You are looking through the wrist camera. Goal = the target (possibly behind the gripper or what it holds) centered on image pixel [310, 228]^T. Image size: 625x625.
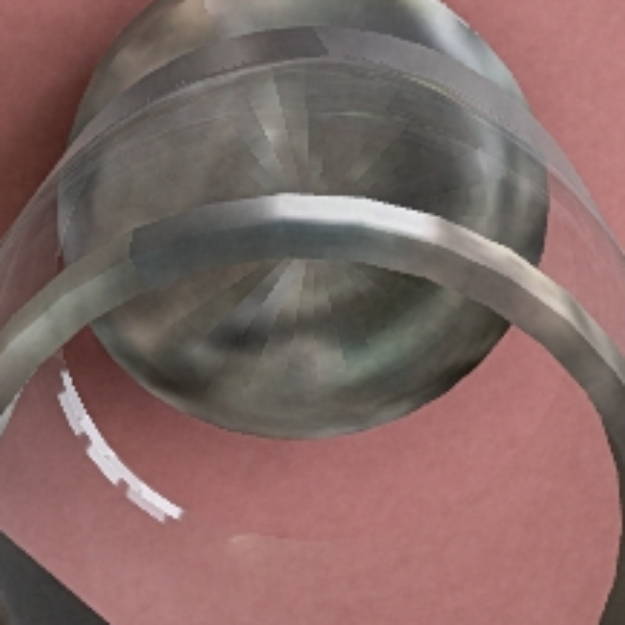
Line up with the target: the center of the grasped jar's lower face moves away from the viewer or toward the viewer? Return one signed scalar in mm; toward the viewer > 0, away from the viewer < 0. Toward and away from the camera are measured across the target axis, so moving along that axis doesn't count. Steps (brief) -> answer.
Leading end at [317, 311], target at [310, 228]
Gap along the axis ≈ 13.1 mm
Pushed straight on, it lands at [308, 277]
Its miss has a component of 47.0 px away from the viewer
Scale that way ≈ 6.78 px/mm
Offset = 47.0 / 6.78 = 6.9 mm
=> 6.9
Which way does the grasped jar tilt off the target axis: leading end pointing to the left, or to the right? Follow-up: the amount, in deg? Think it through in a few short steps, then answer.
Leading end at [317, 311]
50 mm back along its center line: [307, 502]
If it were straight, that would be at [363, 502]
The difference has a component of 54.5 px to the left
At about 10.4 px/mm, that's 54.5 / 10.4 = 5.2 mm
Its tail end leans asin(5.2 / 50) = 6° that way, so its leading end points to the right
=> Right, 6°
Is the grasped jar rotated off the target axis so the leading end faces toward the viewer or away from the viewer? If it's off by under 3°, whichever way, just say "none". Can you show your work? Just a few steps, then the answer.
If it were straight, the grasped jar would be seen about 22° from end-on
It's seen about 21° from end-on
Its tail end leans 22 - 21 = 1° toward the viewer, so its leading end points away from the viewer
=> none
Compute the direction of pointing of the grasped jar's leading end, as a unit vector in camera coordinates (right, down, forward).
[-0.01, -0.32, 0.95]
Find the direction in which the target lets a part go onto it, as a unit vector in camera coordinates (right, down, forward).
[-0.12, -0.32, 0.94]
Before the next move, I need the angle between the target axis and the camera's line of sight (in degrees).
19°
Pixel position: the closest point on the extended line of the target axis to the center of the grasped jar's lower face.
[318, 260]
